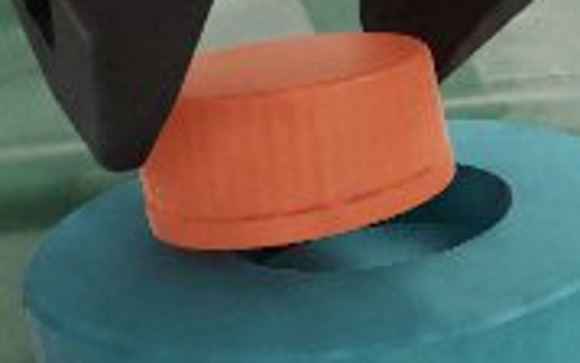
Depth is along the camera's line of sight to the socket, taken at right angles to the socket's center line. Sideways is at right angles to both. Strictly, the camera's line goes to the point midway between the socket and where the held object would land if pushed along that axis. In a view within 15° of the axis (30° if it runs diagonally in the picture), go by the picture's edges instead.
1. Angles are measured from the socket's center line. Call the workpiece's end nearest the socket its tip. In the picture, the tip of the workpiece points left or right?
right

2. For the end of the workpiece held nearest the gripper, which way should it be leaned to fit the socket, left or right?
right

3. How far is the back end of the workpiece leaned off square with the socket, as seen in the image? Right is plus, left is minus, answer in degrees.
-4°

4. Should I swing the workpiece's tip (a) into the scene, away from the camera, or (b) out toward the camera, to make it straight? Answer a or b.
a

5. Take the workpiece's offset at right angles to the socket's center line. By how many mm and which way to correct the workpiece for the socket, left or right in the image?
6.4 mm right

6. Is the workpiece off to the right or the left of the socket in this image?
The left
